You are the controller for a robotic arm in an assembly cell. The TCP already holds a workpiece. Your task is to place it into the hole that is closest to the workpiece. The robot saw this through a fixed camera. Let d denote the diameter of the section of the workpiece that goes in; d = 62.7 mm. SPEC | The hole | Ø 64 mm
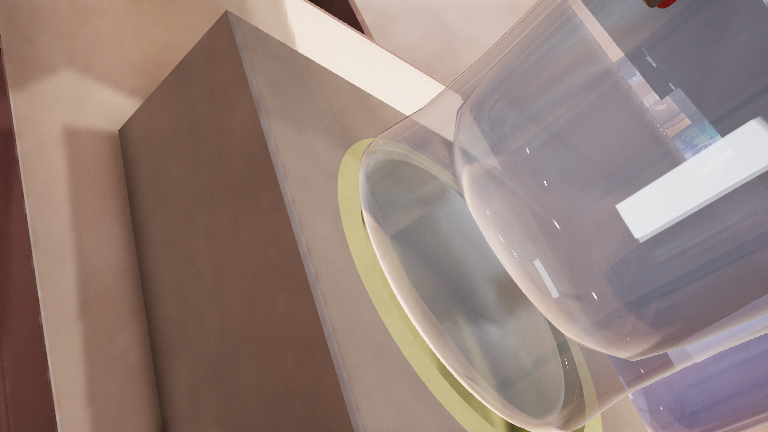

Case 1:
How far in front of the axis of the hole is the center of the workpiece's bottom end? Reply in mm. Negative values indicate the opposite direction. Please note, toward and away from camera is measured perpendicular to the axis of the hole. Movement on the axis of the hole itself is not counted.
4.0
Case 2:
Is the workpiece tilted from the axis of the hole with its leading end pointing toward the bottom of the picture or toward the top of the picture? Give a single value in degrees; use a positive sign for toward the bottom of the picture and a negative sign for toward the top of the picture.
-1
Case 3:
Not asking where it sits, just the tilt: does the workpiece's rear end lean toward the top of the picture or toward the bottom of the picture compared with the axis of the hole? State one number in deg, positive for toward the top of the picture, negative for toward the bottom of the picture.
-1
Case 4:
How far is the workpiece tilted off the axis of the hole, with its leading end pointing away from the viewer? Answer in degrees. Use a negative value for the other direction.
-1
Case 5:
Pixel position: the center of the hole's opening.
(480, 293)
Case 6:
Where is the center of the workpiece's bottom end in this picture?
(471, 280)
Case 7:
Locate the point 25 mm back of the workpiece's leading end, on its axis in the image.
(584, 204)
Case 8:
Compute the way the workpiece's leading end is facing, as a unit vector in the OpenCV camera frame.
[-0.72, 0.56, 0.41]
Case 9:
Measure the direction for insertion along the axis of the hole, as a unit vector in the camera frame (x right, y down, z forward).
[-0.71, 0.57, 0.42]
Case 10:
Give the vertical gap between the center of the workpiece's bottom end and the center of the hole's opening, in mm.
1.7
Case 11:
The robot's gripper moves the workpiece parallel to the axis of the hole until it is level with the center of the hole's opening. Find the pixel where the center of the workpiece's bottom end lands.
(464, 284)
